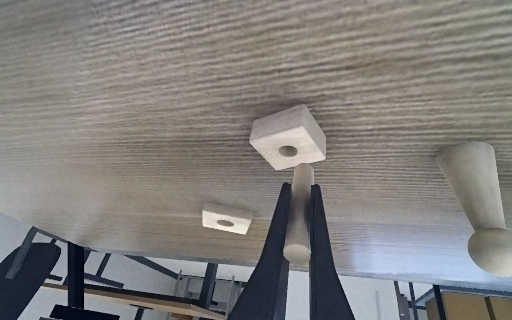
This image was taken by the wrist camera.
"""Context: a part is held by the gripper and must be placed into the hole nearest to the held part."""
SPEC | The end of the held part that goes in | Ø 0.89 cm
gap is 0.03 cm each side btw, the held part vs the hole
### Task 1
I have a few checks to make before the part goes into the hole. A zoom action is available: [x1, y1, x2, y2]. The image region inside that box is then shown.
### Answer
[230, 110, 370, 250]
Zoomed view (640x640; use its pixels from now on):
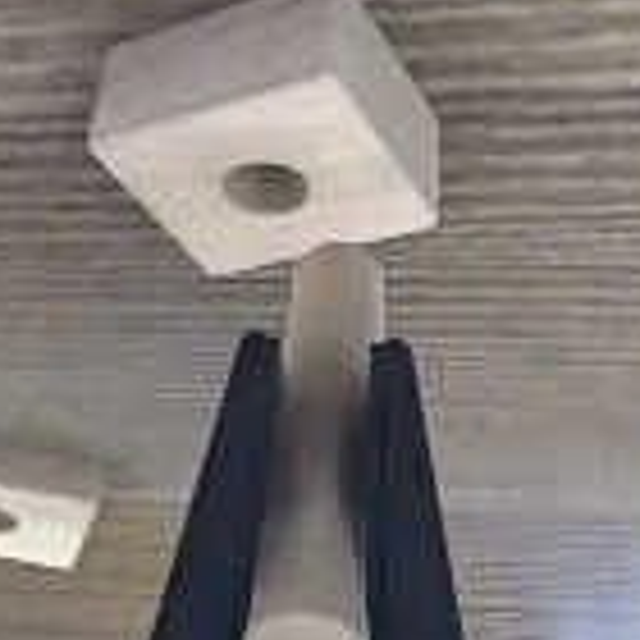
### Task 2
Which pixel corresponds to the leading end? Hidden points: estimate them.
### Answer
[339, 275]
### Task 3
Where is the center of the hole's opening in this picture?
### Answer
[264, 191]
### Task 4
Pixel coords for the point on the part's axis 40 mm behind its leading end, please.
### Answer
[318, 568]
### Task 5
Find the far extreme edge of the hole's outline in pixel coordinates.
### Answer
[263, 217]
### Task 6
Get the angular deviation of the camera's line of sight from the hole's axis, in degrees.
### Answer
54 degrees
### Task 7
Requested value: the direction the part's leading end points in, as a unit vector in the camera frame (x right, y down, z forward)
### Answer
[0.19, -0.51, 0.84]
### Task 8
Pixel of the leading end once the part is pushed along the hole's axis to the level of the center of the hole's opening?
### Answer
[344, 169]
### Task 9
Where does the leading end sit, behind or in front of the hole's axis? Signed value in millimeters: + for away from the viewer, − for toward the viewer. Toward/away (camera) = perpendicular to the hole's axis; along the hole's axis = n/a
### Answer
-5.2
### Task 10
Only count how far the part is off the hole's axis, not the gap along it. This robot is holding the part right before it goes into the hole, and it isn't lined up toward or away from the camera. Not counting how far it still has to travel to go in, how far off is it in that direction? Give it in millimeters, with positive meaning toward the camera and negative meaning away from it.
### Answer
+5.2 mm
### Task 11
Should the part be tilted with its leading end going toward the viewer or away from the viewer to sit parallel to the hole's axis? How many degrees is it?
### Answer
Toward, 25 degrees
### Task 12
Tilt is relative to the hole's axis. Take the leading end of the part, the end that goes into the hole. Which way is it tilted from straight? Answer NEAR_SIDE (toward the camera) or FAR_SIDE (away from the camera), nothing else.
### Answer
FAR_SIDE
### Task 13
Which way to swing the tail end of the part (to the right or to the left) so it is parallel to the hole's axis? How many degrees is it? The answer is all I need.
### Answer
Right, 1 degree
